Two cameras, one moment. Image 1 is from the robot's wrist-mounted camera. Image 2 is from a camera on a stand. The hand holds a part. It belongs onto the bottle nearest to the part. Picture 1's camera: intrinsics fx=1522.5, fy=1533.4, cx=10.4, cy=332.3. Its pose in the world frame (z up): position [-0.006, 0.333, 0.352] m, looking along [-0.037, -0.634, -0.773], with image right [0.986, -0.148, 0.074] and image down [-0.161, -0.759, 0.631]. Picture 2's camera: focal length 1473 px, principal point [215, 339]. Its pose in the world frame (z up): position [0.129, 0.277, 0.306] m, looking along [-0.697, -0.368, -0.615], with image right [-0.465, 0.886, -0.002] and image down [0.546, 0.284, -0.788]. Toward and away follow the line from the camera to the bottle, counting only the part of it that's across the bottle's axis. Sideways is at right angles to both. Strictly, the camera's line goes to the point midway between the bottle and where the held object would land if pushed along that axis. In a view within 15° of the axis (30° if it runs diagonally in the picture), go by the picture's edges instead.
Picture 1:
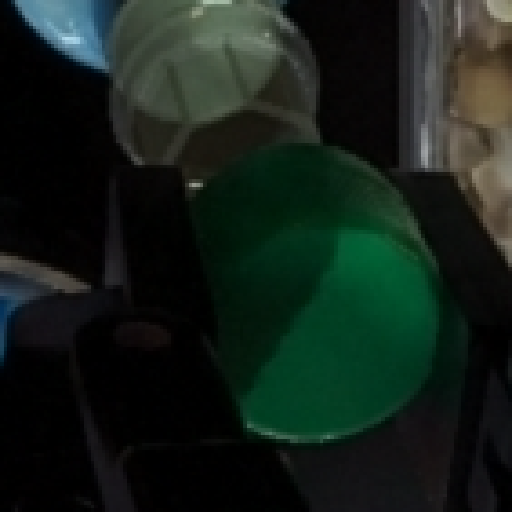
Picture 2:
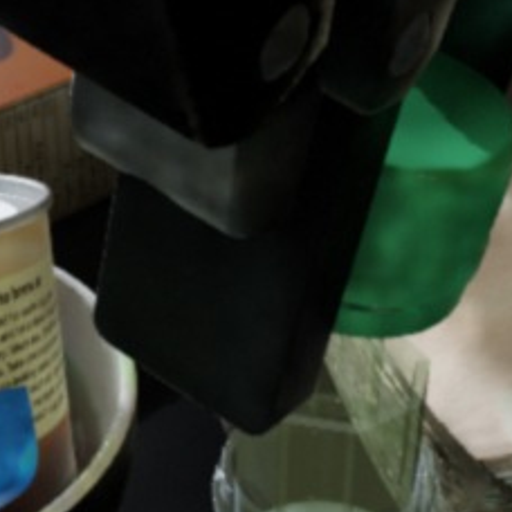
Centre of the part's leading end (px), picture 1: [289, 253]
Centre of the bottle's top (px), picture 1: [241, 176]
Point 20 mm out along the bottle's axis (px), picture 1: [277, 282]
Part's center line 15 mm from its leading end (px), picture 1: [313, 318]
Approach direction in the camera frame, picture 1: [-0.07, -0.63, 0.77]
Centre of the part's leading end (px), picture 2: [340, 253]
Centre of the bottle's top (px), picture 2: [334, 368]
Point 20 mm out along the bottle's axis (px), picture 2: [344, 209]
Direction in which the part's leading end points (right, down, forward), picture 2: [-0.20, 0.74, 0.65]
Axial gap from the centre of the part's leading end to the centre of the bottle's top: 16.3 mm
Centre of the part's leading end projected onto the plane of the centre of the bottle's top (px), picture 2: [332, 381]
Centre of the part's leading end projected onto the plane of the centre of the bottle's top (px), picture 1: [258, 168]
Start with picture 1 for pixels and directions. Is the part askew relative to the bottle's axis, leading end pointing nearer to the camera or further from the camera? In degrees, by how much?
Further, 12°
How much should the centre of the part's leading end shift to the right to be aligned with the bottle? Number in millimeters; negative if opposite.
-2.2
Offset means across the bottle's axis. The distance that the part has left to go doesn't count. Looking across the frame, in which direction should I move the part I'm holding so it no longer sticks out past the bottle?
To the left.
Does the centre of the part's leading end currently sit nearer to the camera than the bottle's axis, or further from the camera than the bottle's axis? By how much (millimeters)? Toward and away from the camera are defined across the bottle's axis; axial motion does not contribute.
Nearer, 0.2 mm
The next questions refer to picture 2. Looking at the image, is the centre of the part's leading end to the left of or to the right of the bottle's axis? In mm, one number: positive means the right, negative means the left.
-0.1
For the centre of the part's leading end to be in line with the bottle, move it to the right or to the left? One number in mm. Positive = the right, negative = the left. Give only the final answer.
0.1
